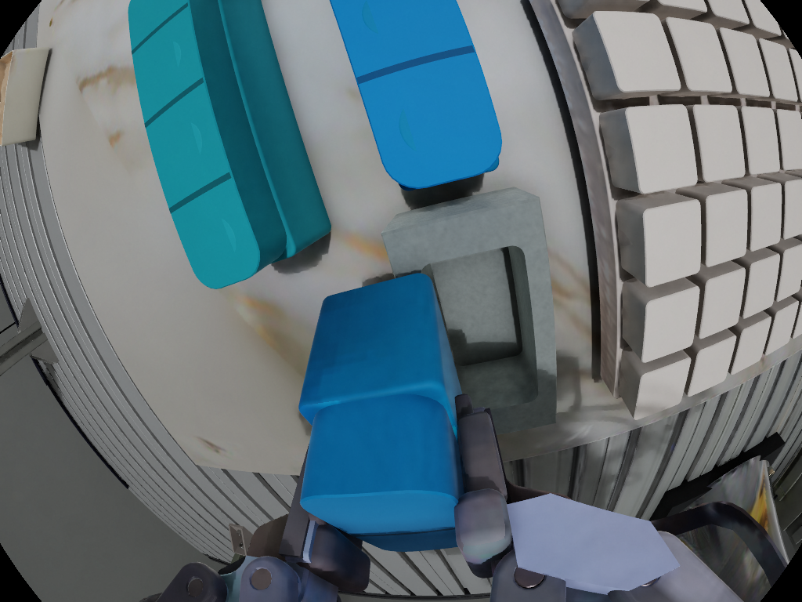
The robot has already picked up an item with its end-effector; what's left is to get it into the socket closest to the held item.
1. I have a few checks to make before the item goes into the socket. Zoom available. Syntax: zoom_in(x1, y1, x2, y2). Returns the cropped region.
zoom_in(240, 100, 730, 590)
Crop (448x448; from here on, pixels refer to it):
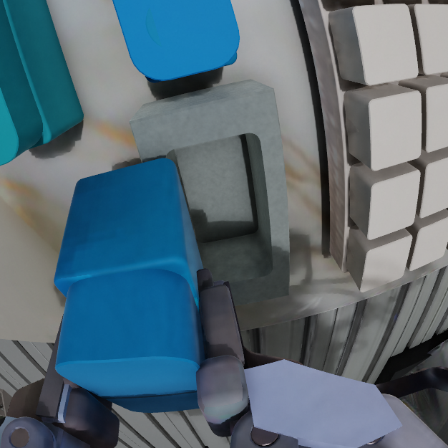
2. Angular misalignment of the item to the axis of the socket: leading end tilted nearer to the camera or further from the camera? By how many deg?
12.5° nearer
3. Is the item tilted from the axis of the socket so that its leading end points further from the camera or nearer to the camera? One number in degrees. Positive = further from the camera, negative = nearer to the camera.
-12.5
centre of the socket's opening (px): (226, 221)
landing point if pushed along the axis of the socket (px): (152, 224)
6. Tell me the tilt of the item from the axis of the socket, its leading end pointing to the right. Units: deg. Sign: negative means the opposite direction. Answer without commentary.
-6.9
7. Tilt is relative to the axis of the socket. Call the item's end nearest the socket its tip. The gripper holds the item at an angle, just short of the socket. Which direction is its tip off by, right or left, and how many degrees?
Left, 6.9 degrees
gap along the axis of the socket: 9.5 mm
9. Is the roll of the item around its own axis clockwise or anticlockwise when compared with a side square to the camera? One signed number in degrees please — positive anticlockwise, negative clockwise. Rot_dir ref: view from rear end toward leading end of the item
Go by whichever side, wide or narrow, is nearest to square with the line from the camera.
14.9
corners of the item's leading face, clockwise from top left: (71, 180), (172, 154), (205, 277), (134, 290)
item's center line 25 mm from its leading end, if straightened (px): (139, 286)
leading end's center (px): (149, 238)
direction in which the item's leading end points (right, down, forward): [-0.01, -0.60, 0.80]
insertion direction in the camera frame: [0.12, -0.42, 0.90]
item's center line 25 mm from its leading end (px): (151, 296)
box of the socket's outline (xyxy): [162, 130, 273, 287]
